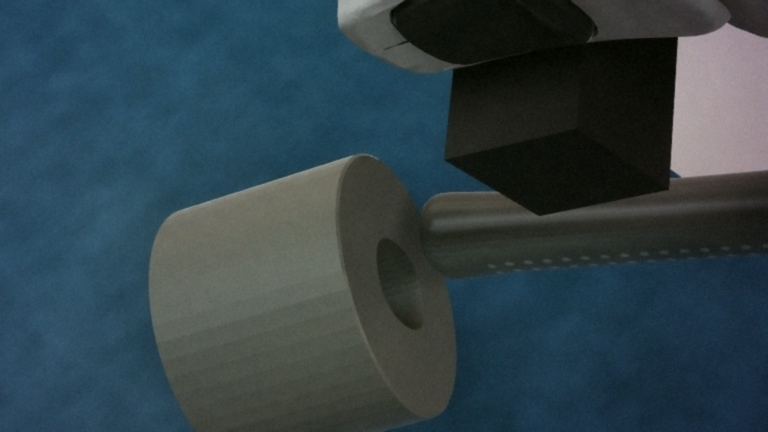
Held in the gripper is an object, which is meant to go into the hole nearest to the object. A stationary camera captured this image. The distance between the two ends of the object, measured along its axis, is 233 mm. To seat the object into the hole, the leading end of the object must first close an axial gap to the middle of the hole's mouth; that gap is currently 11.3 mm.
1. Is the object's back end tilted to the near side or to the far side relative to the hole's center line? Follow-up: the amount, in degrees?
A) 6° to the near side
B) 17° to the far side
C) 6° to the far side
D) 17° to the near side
A
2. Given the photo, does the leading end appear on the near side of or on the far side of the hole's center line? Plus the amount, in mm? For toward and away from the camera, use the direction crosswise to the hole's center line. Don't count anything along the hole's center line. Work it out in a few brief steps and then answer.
Leading end at (437, 237), hole at (400, 284)
Gap along the axis ≈ 11.3 mm
Pushed straight in, it lands at (394, 250)
Its miss has a component of 3.6 px to the far side
Scale that way ≈ 1.48 px/mm
Offset = 3.6 / 1.48 = 2.4 mm
So: far side, 2.4 mm
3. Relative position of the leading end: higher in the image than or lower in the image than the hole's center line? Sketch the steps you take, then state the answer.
Leading end at (437, 237), hole at (400, 284)
Gap along the axis ≈ 11.3 mm
Pushed straight in, it lands at (394, 250)
Its miss has a component of 34.1 px toward the top of the picture
Scale that way ≈ 4.24 px/mm
Offset = 34.1 / 4.24 = 8.0 mm
So: higher
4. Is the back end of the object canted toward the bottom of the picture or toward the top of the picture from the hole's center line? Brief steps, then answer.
Leading end at (437, 237)
50 mm back along its center line: (640, 222)
If it were straight, that would be at (638, 178)
The difference has a component of 43.0 px toward the bottom of the picture
At about 4.46 px/mm, that's 43.0 / 4.46 = 9.6 mm
Its back end leans asin(9.6 / 50) = 11° that way, so its leading end points toward the top of the picture
So: down
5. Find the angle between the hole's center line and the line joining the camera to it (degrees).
70°
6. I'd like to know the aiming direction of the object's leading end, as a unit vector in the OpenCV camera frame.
[-0.89, 0.07, 0.45]
